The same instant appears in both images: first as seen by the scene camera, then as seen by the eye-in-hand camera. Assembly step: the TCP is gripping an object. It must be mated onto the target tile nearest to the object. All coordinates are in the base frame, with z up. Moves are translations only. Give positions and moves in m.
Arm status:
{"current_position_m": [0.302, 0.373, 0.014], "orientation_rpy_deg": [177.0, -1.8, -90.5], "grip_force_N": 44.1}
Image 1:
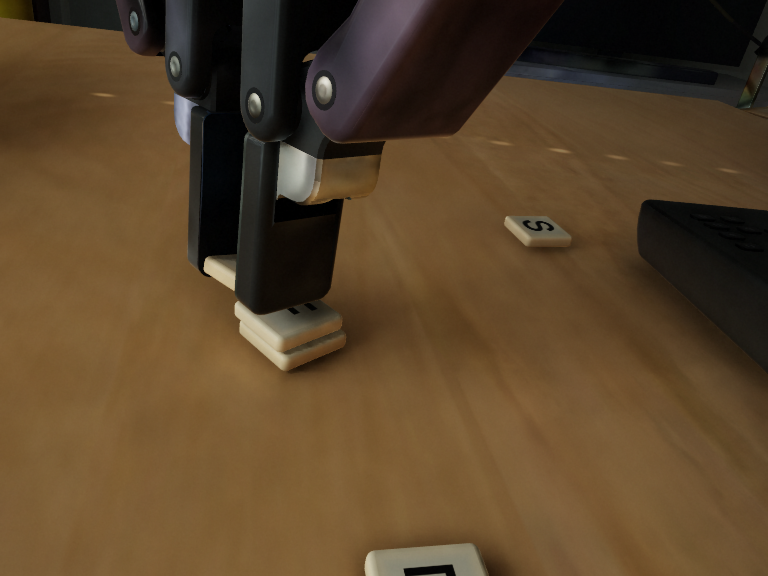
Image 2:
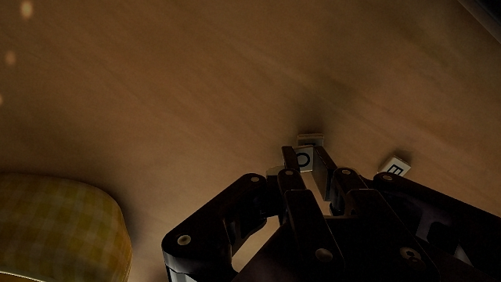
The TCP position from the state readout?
[0.302, 0.373, 0.014]

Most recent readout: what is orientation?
[177.0, -1.8, -90.5]

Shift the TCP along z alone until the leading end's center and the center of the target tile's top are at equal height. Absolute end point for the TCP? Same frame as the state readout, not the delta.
[0.302, 0.373, 0.010]
